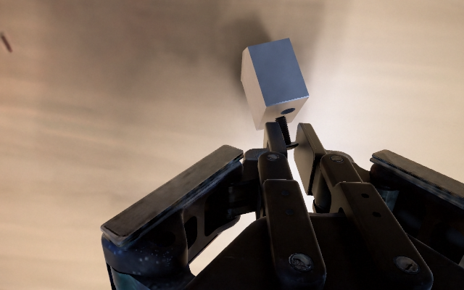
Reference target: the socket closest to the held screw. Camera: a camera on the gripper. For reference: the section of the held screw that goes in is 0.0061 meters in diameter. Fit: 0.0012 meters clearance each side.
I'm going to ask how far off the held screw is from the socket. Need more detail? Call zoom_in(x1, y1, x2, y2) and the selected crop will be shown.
zoom_in(240, 70, 340, 170)
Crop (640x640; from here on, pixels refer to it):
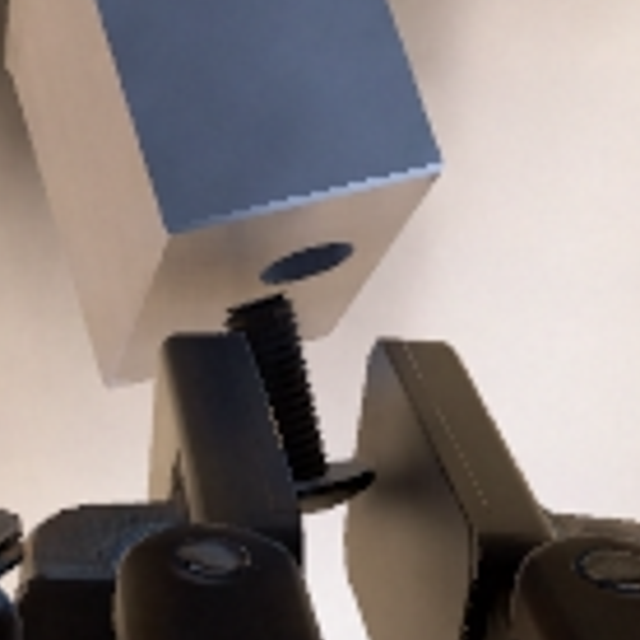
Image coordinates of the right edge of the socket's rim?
(355, 247)
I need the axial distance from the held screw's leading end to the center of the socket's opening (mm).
3.1 mm
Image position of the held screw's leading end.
(255, 299)
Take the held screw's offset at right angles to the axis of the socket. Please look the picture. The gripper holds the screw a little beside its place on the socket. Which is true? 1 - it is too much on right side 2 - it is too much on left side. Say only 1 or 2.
2
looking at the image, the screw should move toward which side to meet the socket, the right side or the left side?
the right side
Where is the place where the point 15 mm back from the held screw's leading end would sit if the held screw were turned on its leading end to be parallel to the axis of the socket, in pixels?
(308, 468)
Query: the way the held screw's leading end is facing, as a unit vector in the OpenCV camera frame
[-0.23, -0.97, -0.10]
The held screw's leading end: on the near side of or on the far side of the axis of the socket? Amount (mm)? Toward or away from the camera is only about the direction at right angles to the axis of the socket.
near side, 5.4 mm
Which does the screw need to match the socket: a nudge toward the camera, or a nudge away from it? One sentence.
It needs a nudge away from the camera.
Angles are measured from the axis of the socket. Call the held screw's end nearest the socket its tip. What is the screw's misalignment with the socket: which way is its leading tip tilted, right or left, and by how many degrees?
Right, 5 degrees
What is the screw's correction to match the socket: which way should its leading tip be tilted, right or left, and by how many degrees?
Left, 5 degrees
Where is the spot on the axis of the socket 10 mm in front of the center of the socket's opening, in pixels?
(341, 371)
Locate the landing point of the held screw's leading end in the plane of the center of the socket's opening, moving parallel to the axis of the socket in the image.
(244, 265)
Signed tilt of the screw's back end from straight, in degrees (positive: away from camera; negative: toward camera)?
+18°
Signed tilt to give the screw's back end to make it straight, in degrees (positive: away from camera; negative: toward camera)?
-18°
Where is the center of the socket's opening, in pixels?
(306, 263)
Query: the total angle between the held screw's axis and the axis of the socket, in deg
19 degrees
